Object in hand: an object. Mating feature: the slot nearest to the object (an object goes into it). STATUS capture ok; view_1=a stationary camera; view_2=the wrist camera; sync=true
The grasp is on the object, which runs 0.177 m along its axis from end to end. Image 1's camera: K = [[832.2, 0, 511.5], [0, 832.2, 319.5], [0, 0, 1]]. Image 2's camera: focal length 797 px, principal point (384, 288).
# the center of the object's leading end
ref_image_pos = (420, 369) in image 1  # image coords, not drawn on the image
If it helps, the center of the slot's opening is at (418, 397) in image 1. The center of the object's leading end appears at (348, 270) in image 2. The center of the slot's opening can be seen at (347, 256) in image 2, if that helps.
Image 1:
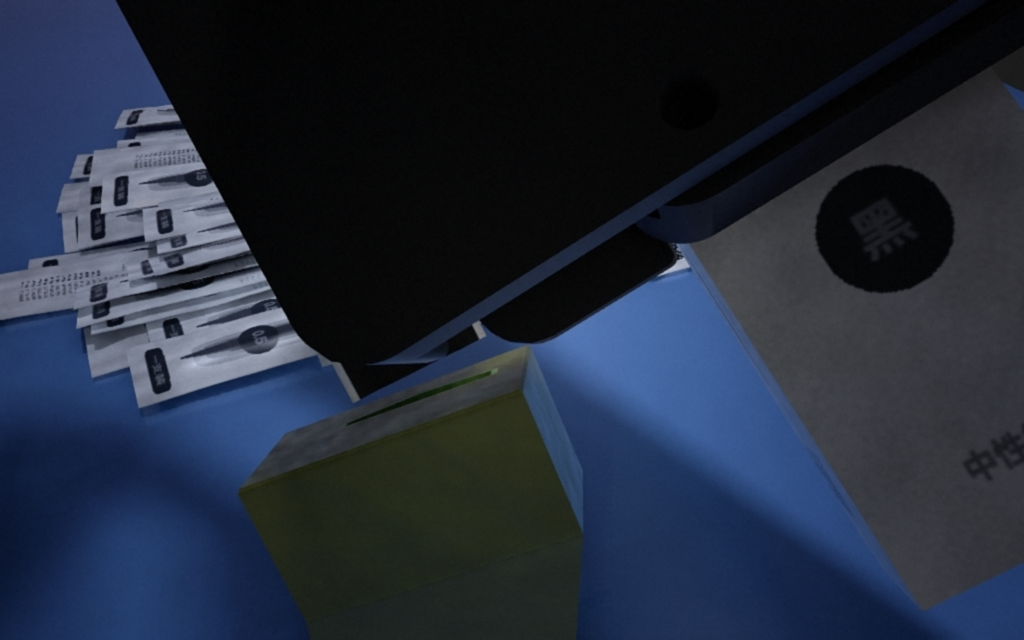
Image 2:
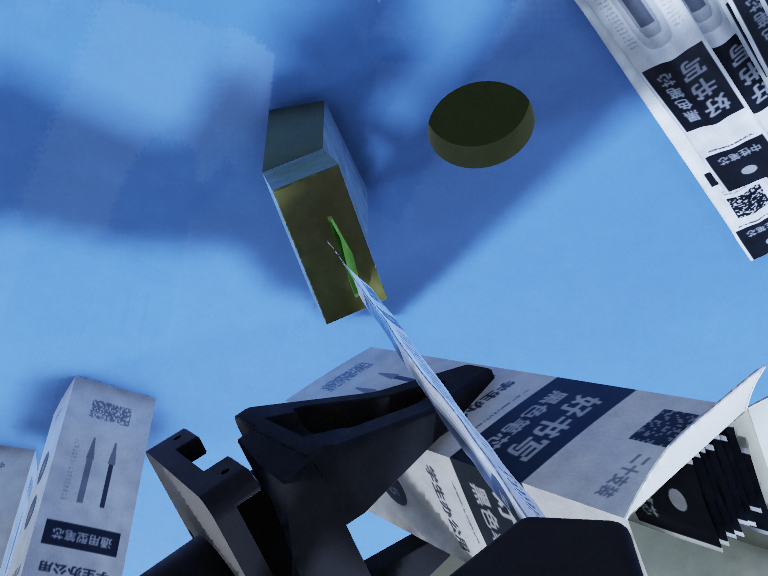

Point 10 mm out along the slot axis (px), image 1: (394, 346)
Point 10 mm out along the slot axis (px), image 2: (353, 265)
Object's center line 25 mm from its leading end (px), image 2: (365, 293)
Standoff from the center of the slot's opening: 5.1 mm
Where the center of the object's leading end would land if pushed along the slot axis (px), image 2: (345, 265)
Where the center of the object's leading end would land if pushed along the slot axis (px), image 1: (431, 395)
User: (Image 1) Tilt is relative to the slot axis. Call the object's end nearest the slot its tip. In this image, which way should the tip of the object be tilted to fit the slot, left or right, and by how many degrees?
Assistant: Left, 3 degrees
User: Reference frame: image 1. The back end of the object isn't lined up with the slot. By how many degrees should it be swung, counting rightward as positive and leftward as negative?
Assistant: +3°
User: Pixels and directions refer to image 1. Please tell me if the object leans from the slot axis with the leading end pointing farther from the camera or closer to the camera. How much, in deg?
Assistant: 1° closer
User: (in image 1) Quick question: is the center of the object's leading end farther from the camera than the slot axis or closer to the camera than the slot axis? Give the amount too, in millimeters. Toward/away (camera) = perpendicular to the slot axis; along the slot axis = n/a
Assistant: 2.5 mm closer
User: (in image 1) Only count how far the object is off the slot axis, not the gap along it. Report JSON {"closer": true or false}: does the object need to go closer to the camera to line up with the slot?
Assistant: {"closer": false}
